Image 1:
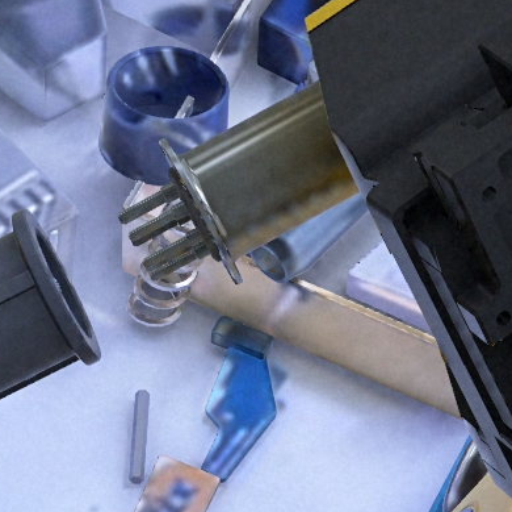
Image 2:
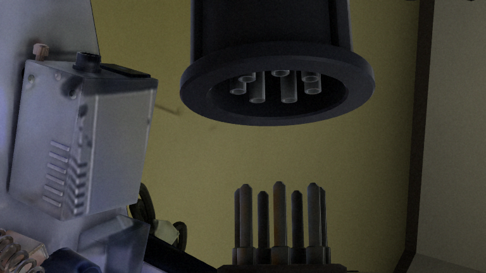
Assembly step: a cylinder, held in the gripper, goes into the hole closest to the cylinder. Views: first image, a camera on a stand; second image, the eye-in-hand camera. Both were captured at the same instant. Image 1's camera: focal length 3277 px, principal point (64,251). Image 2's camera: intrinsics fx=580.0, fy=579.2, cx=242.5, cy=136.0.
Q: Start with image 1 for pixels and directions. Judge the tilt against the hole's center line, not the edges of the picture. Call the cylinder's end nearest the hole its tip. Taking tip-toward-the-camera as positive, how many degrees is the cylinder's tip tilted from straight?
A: 4 degrees

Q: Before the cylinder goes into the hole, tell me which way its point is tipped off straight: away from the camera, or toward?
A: Toward

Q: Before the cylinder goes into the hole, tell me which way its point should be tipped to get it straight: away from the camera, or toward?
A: Away

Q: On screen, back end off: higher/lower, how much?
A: Higher, 2°

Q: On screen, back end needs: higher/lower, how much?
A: Lower, 2°

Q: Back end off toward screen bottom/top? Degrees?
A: Toward screen top, 2°
